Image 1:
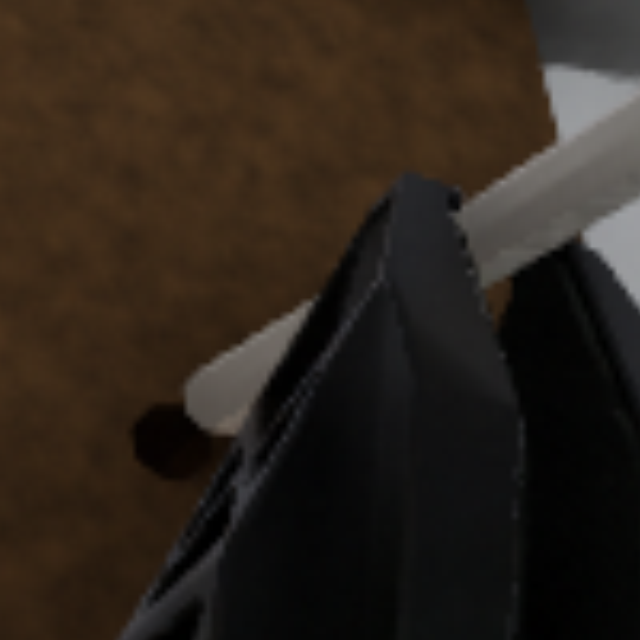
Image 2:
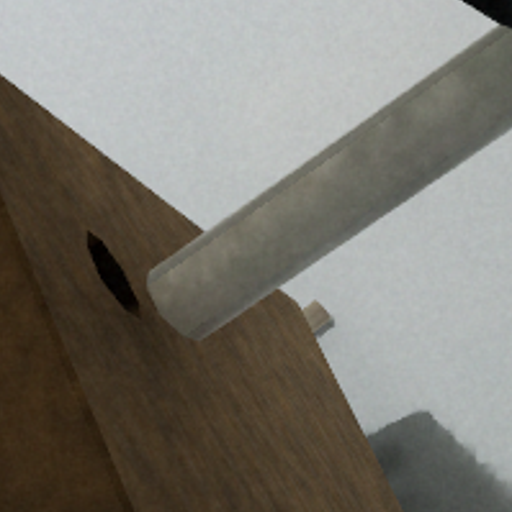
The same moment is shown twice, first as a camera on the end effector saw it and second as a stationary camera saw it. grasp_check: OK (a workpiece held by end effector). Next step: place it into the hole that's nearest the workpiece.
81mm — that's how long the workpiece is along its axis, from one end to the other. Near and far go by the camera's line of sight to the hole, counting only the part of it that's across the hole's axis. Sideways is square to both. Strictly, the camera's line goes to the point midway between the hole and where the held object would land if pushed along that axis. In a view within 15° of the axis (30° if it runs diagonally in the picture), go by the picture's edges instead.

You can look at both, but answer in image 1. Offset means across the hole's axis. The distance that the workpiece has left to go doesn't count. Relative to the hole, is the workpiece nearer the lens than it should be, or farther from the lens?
Farther
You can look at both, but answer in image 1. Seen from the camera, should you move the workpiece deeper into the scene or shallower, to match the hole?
Shallower
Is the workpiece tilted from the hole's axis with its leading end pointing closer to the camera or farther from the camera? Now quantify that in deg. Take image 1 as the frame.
8° farther
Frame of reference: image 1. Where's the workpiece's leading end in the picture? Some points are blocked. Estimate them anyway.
(217, 399)
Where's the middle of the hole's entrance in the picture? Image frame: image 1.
(173, 442)
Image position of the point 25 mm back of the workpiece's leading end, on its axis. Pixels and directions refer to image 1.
(343, 326)
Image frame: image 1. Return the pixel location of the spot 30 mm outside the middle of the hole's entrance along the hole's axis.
(323, 294)
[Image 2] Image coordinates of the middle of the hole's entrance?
(112, 274)
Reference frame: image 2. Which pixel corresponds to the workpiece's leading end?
(173, 306)
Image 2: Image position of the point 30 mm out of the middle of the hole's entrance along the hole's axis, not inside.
(425, 101)
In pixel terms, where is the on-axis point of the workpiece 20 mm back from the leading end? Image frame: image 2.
(359, 176)
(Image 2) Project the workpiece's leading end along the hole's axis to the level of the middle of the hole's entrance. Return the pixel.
(145, 321)
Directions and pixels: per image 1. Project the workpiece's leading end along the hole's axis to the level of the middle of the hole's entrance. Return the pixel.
(205, 411)
